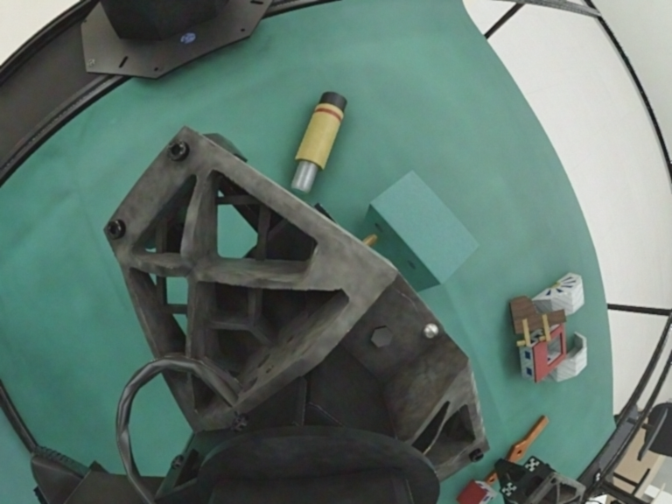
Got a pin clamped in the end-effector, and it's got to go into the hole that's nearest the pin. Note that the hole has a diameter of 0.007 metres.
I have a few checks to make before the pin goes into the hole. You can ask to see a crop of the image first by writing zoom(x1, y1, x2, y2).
zoom(340, 170, 440, 270)
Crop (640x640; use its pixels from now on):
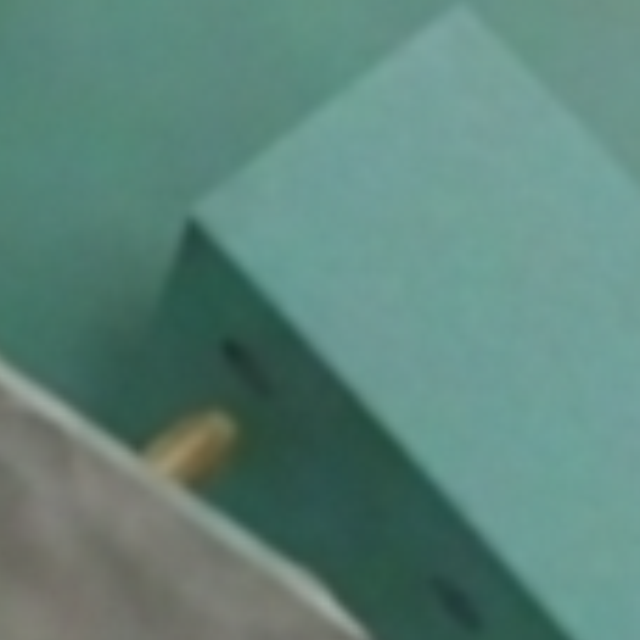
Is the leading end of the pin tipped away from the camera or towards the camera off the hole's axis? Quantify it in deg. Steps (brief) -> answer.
If it were straight, the pin would be seen about 72° from end-on
It's seen about 86° from end-on
Its rear end leans 86 - 72 = 14° away from the camera, so its leading end points towards the camera
So: 14° towards
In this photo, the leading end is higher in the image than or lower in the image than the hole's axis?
Lower
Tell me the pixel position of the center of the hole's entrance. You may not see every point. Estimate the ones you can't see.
(246, 368)
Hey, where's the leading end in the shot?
(228, 422)
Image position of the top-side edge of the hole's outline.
(223, 340)
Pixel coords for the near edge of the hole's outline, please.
(256, 360)
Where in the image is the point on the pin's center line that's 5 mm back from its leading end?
(188, 456)
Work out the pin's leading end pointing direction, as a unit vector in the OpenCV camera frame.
[0.76, -0.65, -0.07]
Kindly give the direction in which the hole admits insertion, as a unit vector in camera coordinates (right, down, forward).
[0.77, -0.62, 0.17]
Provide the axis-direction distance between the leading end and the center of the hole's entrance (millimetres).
4.9
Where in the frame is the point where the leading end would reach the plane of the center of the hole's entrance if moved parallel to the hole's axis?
(265, 391)
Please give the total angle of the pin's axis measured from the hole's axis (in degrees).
14
